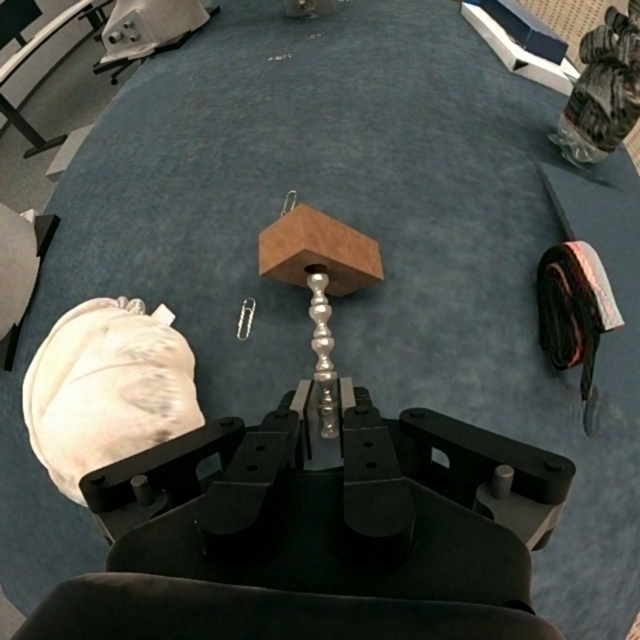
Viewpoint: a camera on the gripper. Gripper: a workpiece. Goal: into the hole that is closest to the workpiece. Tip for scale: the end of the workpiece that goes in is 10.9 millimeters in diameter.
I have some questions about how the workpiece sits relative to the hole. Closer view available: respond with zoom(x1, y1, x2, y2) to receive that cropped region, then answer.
zoom(270, 250, 370, 350)
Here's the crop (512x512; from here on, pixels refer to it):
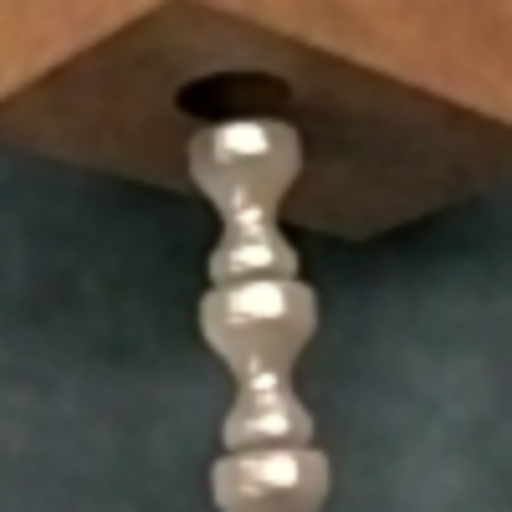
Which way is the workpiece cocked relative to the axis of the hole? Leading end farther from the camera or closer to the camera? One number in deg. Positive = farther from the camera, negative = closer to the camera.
-5
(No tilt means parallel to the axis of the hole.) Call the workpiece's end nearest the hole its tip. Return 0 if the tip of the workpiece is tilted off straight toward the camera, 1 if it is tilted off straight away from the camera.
0
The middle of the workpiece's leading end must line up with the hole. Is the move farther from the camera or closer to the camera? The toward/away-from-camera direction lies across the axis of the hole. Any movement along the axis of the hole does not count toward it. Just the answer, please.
closer
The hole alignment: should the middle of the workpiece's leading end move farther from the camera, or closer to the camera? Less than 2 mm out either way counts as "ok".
closer
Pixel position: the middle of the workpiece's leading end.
[242, 133]
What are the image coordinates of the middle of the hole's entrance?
[233, 96]
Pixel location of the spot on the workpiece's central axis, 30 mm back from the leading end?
[266, 434]
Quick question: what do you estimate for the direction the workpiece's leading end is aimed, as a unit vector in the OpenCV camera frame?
[-0.08, -0.98, 0.18]
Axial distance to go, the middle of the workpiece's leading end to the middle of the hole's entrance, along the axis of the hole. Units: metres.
0.0023 m
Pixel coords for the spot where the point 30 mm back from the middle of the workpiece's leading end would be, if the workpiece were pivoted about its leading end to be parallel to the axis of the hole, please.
[268, 429]
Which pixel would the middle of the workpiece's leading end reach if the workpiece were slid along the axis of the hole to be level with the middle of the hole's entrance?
[240, 112]
